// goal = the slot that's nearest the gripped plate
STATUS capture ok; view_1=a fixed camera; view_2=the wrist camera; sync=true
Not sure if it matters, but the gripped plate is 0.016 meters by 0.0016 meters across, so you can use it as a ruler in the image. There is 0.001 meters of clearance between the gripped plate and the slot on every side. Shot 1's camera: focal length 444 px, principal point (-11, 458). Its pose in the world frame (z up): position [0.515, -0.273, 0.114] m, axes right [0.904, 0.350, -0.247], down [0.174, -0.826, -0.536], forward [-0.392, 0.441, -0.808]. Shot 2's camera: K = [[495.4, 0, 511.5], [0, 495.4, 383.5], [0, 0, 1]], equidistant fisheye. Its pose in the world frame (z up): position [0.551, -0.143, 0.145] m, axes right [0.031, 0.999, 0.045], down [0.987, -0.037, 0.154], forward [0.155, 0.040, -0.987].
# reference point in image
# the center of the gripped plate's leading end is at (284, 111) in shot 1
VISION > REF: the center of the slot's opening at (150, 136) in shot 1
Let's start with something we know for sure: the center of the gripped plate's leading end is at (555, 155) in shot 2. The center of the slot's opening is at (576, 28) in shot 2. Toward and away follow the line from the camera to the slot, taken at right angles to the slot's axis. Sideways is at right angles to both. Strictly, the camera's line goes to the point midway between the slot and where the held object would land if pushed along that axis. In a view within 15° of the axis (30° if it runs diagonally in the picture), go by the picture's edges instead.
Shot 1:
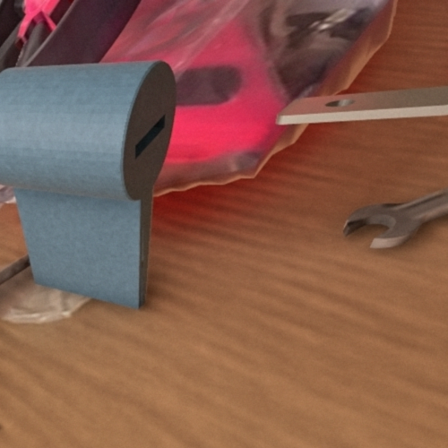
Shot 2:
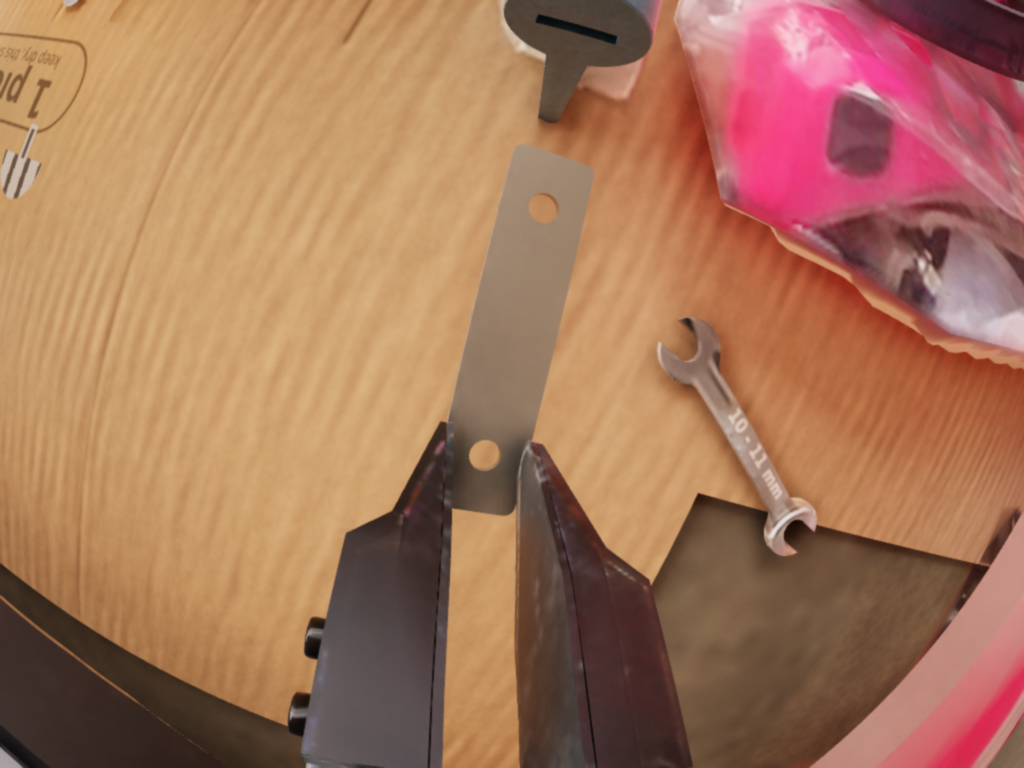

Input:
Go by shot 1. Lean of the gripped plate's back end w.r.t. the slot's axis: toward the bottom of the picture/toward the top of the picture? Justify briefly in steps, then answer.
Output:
Leading end at (284, 111)
20 mm back along its center line: (387, 104)
If it were straight, that would be at (384, 112)
The difference has a component of 8.7 px toward the top of the picture
At about 6.34 px/mm, that's 8.7 / 6.34 = 1.4 mm
Its back end leans asin(1.4 / 20) = 4° that way, so its leading end points toward the bottom of the picture
So: up
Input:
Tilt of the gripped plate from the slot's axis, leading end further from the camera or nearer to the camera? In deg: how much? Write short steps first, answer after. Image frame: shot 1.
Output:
If it were straight, the gripped plate would be seen about 78° from end-on
It's seen about 77° from end-on
Its back end leans 78 - 77 = 1° nearer to the camera, so its leading end points further from the camera
So: further, 1°
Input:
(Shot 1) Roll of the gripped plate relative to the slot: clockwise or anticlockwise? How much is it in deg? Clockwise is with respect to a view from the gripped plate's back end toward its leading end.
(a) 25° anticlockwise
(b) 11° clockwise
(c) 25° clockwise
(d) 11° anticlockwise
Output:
b
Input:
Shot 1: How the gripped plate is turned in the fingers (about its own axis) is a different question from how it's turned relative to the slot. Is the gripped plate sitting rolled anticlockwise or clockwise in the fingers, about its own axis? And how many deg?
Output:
clockwise, 4°
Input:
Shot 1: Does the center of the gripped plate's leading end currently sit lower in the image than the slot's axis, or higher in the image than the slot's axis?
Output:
higher
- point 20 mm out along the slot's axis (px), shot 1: (222, 138)
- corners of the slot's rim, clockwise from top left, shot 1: (165, 113), (164, 127), (135, 159), (135, 145)
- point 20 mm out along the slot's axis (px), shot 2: (555, 104)
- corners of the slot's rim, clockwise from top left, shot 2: (536, 13), (619, 36), (615, 44), (535, 22)
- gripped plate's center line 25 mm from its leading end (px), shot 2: (525, 282)
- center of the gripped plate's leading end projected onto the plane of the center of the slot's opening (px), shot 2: (592, 19)
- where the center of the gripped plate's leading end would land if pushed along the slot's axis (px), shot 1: (155, 110)
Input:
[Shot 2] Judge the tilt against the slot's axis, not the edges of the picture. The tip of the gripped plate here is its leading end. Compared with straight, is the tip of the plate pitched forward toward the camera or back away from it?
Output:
The tip is pitched back away from the camera.
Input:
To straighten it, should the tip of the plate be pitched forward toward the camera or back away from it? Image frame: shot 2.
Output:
The tip should be pitched forward toward the camera.
